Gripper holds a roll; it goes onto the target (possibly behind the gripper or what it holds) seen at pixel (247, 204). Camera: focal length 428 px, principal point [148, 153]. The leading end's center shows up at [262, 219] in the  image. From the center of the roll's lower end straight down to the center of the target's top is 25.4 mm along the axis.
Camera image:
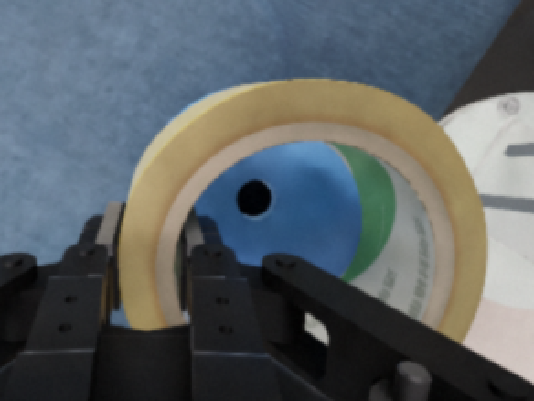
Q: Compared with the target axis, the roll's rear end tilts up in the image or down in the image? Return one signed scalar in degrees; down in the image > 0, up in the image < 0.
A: 11
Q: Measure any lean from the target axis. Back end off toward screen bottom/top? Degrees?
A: Toward screen bottom, 11°
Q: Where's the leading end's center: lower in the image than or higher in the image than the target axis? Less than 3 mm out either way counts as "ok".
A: lower
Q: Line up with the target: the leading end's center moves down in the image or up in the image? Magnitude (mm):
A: 3.9 mm up
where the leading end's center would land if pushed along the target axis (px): [255, 213]
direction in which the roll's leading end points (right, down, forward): [0.02, -0.15, 0.99]
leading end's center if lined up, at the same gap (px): [253, 209]
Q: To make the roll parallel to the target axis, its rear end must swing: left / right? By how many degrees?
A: 7 degrees left
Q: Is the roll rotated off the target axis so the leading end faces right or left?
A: left
